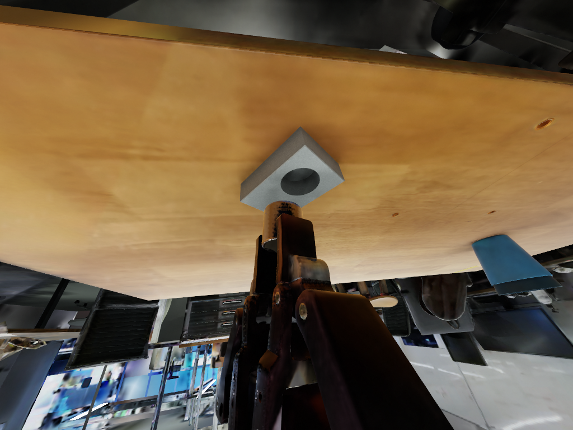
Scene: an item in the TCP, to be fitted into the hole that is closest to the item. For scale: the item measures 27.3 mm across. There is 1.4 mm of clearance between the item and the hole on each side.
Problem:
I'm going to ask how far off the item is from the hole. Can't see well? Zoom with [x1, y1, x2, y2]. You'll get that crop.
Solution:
[200, 120, 330, 250]
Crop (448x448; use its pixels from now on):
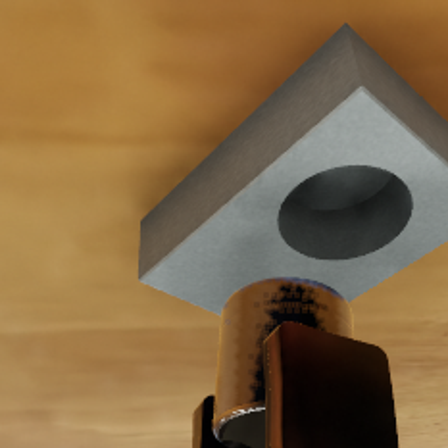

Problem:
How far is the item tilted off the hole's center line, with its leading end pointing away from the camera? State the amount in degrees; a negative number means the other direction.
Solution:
0

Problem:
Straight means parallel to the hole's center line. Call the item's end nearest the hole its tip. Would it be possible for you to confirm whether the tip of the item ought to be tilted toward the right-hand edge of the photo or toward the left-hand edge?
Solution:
It ought to be tilted toward the left-hand edge.

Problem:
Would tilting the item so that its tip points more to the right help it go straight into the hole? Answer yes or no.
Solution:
no
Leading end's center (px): (287, 310)
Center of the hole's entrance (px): (345, 217)
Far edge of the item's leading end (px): (295, 342)
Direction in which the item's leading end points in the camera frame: [0.00, -0.85, 0.53]
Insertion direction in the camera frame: [-0.10, -0.84, 0.54]
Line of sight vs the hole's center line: 48°
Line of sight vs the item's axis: 57°
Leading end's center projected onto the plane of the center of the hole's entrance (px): (278, 237)
